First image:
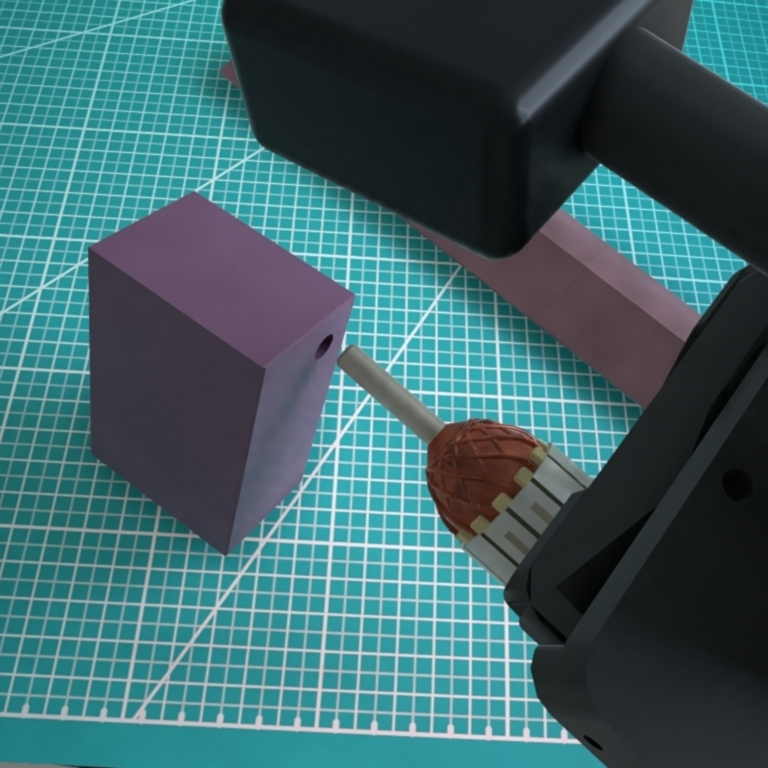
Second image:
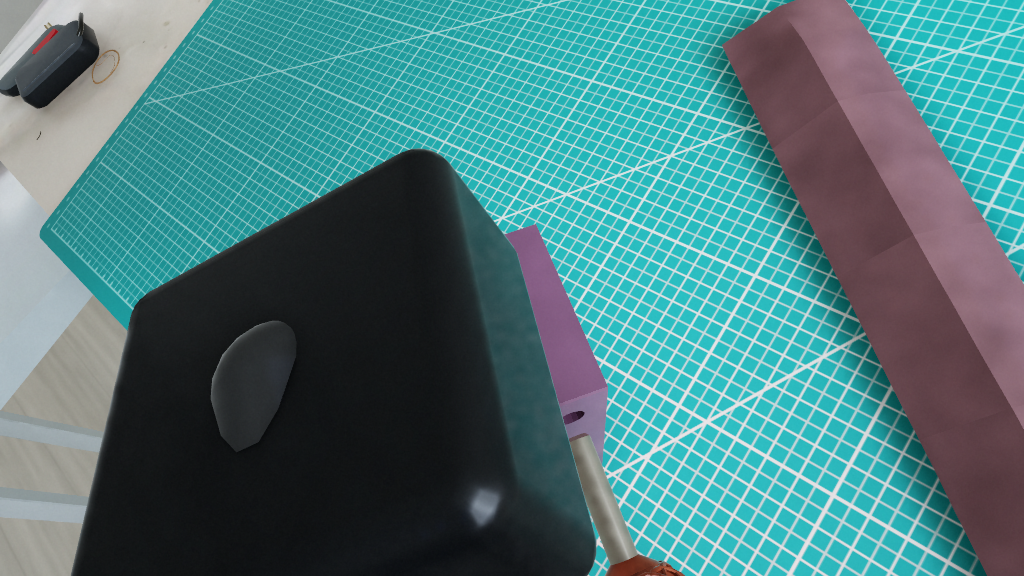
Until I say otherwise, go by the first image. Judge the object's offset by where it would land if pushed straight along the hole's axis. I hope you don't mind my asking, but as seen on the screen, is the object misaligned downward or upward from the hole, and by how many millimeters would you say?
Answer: Upward, 1.4 mm

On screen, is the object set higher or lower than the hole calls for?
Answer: higher

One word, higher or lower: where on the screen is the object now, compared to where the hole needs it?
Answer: higher

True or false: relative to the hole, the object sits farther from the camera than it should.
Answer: False

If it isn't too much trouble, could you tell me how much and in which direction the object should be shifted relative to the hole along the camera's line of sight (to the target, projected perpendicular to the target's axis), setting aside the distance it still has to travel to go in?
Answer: 3.0 mm away from the camera

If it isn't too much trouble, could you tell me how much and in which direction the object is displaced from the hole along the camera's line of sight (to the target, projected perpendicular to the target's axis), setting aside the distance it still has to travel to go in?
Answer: 3.0 mm toward the camera

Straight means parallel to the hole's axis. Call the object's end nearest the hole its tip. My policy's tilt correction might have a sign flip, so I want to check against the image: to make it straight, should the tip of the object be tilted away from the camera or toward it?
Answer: The tip should be tilted away from the camera.

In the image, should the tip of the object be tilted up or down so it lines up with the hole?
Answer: down
